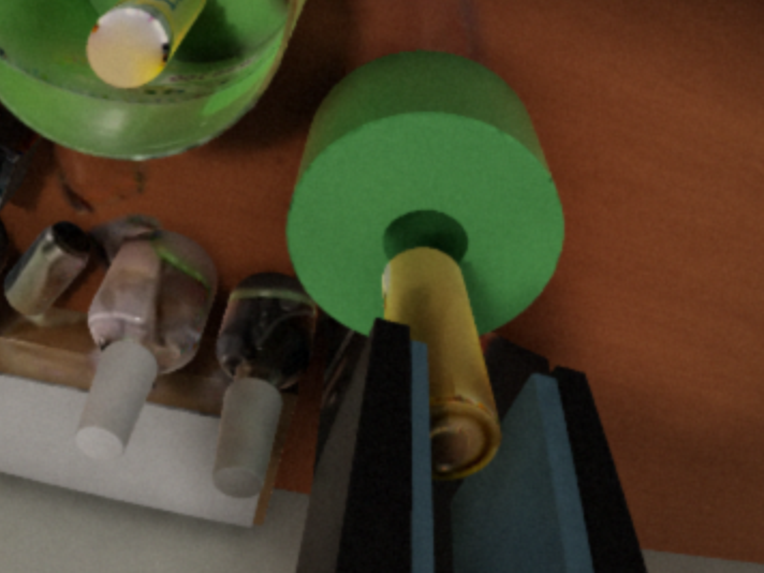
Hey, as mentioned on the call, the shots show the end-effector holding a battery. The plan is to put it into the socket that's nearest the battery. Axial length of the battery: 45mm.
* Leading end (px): [422, 278]
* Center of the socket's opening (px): [425, 242]
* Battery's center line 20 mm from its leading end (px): [431, 338]
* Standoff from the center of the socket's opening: 17.6 mm
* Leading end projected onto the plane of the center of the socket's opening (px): [420, 226]
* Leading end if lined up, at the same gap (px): [428, 295]
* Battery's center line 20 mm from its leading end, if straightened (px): [424, 352]

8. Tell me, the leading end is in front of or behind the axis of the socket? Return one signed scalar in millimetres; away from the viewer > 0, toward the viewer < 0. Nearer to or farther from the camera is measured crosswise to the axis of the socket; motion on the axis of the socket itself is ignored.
-3.8

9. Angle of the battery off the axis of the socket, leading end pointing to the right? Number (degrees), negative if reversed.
-3

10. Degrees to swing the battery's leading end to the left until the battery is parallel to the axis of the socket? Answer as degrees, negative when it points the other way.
-3

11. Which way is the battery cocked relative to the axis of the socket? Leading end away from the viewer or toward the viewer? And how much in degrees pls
8° away
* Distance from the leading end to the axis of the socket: 3.9 mm
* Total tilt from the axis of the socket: 9°
